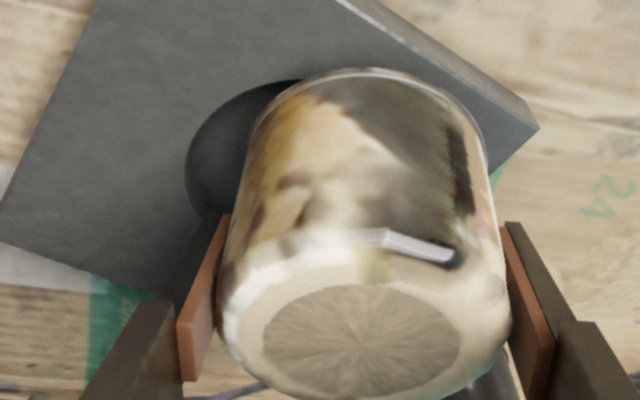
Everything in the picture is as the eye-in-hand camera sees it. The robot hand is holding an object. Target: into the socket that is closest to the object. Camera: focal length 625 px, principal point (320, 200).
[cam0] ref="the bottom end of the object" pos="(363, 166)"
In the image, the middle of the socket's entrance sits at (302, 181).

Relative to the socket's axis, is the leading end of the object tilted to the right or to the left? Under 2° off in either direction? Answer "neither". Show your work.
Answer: Leading end at (363, 166)
50 mm back along its center line: (360, 308)
If it were straight, that would be at (389, 303)
The difference has a component of 28.2 px to the left
At about 4.41 px/mm, that's 28.2 / 4.41 = 6.4 mm
Its back end leans asin(6.4 / 50) = 7° that way, so its leading end points to the right
Final answer: right
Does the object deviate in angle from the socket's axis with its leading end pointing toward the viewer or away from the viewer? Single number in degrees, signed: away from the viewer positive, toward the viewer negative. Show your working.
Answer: If it were straight, the object would be seen about 39° from end-on
It's seen about 40° from end-on
Its back end leans 40 - 39 = 1° away from the viewer, so its leading end points toward the viewer
Final answer: -1
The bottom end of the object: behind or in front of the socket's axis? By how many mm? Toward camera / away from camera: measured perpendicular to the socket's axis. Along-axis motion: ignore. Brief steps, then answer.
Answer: Leading end at (363, 166), socket at (302, 181)
Gap along the axis ≈ 11.3 mm
Pushed straight in, it lands at (359, 142)
Its miss has a component of 31.0 px toward the viewer
Scale that way ≈ 2.57 px/mm
Offset = 31.0 / 2.57 = 12.1 mm
Final answer: 12.1 mm in front
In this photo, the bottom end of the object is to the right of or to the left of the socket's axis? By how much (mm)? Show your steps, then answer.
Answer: Leading end at (363, 166), socket at (302, 181)
Gap along the axis ≈ 11.3 mm
Pushed straight in, it lands at (359, 142)
Its miss has a component of 61.0 px to the right
Scale that way ≈ 3.27 px/mm
Offset = 61.0 / 3.27 = 18.7 mm
Final answer: 18.7 mm right
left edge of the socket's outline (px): (187, 194)
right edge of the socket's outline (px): (418, 167)
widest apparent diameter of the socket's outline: 234 px
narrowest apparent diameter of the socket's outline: 180 px
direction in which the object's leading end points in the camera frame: [0.06, -0.69, 0.73]
